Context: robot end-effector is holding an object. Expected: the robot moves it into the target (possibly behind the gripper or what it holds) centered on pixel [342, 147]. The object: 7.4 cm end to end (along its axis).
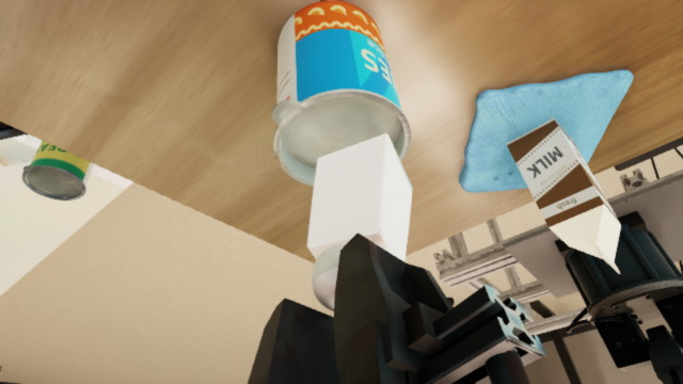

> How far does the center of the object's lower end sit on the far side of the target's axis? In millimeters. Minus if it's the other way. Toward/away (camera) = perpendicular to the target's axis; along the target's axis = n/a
+4
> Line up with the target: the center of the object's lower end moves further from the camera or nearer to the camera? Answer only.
nearer
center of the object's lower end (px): (363, 173)
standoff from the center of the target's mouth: 15 mm
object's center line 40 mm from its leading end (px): (358, 230)
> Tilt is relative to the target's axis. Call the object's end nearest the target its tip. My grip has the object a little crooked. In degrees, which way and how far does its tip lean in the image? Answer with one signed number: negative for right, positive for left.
-9°
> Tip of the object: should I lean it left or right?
Left.
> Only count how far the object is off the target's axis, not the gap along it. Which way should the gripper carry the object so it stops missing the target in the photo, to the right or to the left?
It should carry it to the left.
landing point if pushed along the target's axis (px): (360, 149)
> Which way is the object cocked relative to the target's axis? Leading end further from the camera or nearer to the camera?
further
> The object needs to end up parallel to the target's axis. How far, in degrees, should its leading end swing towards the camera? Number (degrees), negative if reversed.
+17
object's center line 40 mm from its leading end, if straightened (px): (376, 247)
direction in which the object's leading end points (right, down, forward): [0.10, -0.60, 0.80]
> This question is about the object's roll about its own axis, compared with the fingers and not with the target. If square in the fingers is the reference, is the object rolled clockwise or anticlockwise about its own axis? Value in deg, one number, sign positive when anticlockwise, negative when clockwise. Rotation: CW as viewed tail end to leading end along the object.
-31
